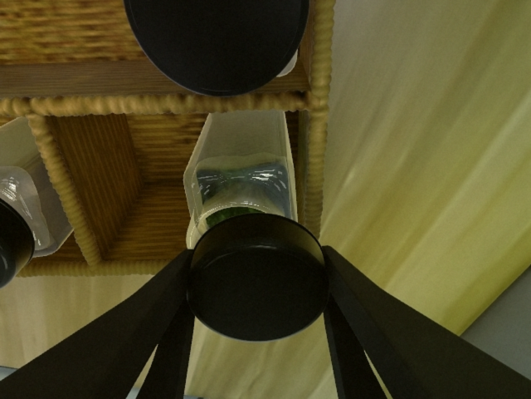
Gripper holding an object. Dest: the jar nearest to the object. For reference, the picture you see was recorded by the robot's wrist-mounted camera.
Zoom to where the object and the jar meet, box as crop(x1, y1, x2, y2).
crop(180, 120, 420, 360)
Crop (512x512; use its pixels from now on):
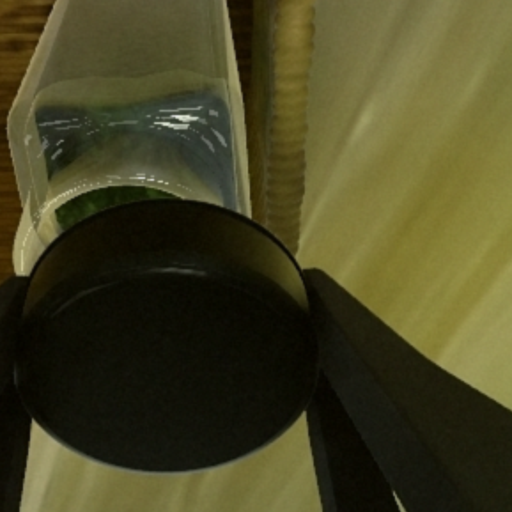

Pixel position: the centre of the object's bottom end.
(167, 314)

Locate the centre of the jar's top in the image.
(128, 270)

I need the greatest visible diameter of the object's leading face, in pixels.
286

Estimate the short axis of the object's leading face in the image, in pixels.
213

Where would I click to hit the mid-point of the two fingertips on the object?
(166, 301)

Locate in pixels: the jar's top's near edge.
(133, 172)

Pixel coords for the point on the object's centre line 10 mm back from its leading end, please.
(167, 363)

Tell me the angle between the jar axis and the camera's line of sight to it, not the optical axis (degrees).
40.9

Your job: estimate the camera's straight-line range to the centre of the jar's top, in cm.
11.7 cm

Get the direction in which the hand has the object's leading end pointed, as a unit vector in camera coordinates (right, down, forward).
[-0.02, -0.52, 0.85]

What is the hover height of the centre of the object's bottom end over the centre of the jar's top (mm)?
7.7

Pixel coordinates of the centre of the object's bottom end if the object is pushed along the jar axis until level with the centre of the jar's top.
(168, 281)

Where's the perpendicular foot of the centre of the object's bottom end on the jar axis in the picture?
(125, 304)

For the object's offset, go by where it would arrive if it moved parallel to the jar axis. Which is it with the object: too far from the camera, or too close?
Too far from the camera, 1.7 mm.

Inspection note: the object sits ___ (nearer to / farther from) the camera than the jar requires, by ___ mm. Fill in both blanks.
Farther from, 1.7 mm

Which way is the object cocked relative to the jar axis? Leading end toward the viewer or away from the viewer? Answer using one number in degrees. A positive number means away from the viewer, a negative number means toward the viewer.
1.2

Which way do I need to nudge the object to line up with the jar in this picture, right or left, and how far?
Left, 6.4 mm
